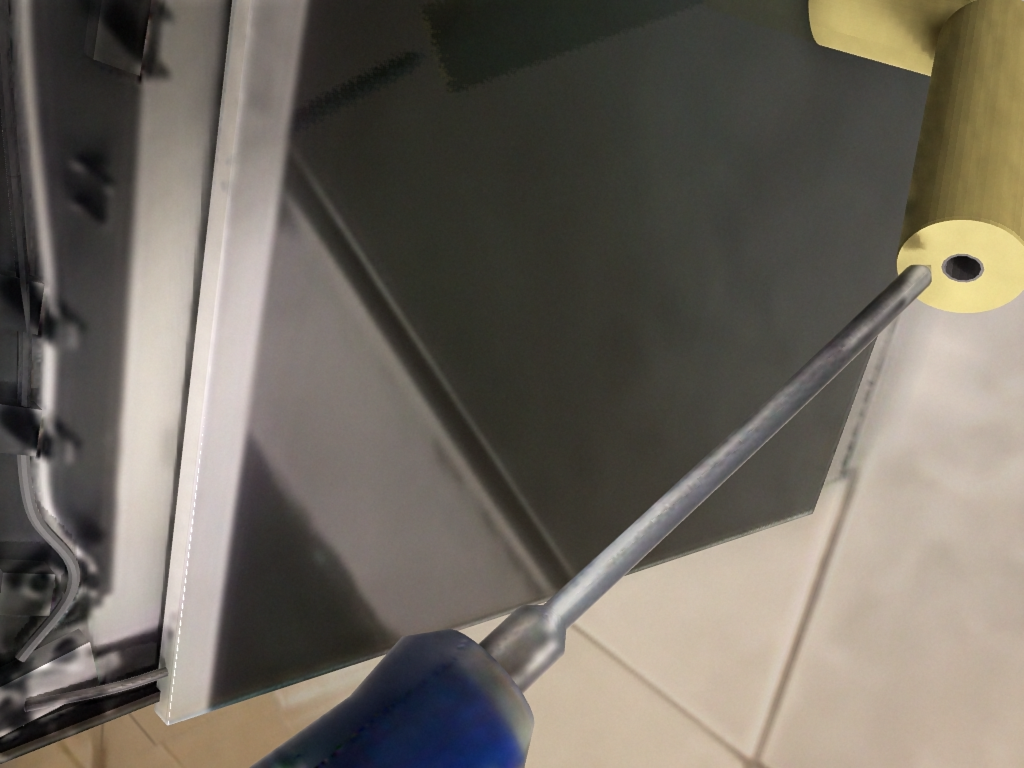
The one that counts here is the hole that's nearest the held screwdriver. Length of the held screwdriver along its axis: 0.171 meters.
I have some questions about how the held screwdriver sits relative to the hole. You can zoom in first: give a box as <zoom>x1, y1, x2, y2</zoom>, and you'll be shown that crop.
<zoom>794, 170, 1024, 400</zoom>
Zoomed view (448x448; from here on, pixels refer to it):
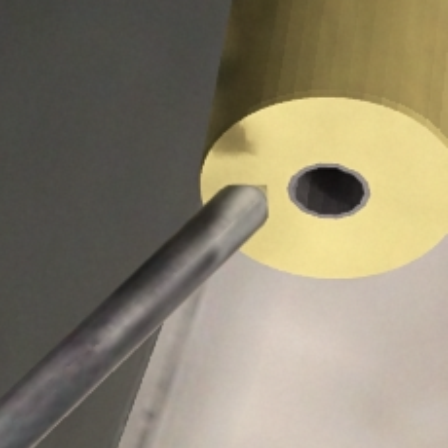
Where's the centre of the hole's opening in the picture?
(328, 191)
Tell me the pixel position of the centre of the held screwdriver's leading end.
(266, 184)
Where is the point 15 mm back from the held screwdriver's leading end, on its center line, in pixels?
(147, 300)
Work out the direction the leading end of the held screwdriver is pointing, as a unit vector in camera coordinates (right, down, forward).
[0.69, -0.57, 0.44]
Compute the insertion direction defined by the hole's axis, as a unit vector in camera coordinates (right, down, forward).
[0.32, -0.74, 0.59]
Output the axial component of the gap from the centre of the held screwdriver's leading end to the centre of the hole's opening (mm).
2.3
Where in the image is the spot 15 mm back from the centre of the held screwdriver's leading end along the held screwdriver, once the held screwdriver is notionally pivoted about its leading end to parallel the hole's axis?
(241, 336)
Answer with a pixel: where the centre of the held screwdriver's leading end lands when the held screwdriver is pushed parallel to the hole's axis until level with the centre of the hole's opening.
(270, 161)
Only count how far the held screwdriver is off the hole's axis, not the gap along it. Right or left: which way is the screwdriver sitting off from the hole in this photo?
left
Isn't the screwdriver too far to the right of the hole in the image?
No
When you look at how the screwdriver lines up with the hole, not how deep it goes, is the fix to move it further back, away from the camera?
Yes
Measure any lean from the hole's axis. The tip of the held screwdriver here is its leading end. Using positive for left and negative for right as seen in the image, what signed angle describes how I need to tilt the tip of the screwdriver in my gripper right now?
25°
